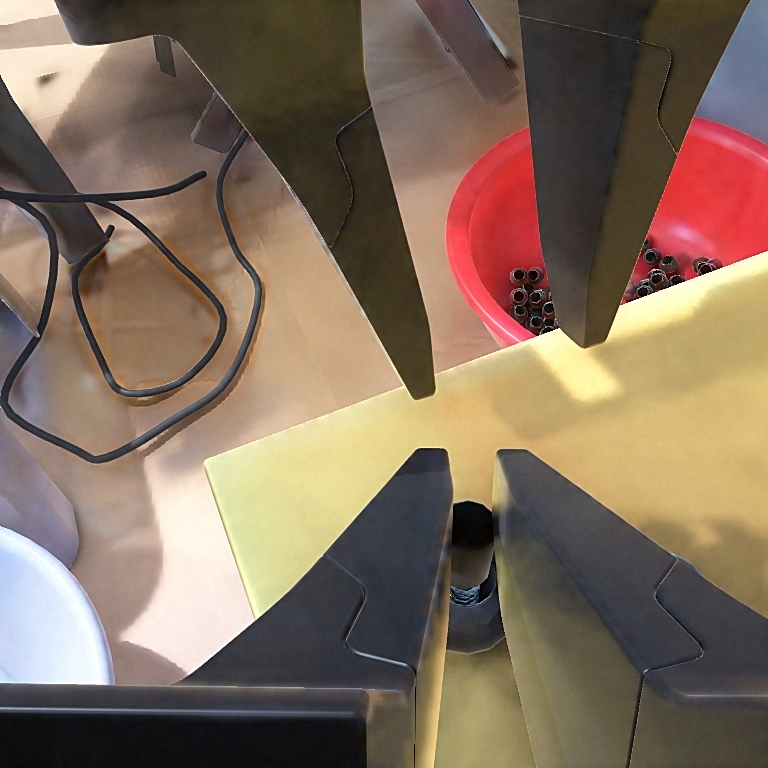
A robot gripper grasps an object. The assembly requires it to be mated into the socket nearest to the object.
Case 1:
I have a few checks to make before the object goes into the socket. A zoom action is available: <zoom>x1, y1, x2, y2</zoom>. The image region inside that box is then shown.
<zoom>380, 500, 540, 660</zoom>
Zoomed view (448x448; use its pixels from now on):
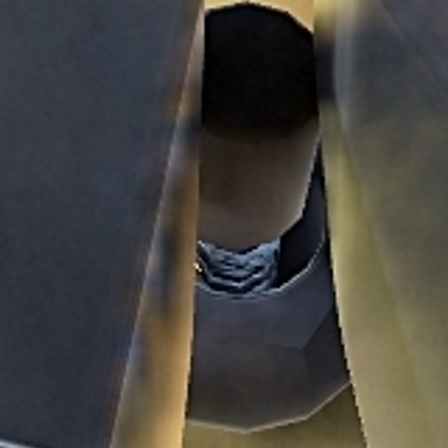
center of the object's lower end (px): (233, 184)
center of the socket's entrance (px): (239, 210)
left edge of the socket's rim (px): (153, 202)
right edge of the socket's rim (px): (326, 218)
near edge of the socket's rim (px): (234, 293)
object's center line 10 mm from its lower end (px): (246, 93)
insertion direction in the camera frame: [0.05, 0.58, 0.81]
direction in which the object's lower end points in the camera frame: [0.01, 0.61, 0.79]
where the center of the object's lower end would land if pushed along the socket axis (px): (231, 216)

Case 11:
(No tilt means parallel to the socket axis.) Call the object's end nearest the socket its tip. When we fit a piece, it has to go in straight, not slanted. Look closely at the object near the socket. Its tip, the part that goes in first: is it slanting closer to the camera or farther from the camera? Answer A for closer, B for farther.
A

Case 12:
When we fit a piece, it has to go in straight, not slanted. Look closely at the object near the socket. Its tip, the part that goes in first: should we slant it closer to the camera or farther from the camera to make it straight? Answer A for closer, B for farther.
B

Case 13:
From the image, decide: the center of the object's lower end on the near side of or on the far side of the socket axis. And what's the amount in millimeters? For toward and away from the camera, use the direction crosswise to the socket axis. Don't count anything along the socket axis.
0 mm

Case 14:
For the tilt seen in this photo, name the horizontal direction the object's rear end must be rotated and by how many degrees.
Left, 2°

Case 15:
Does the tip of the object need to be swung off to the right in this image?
Yes.

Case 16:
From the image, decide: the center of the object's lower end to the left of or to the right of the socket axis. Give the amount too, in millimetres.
0 mm
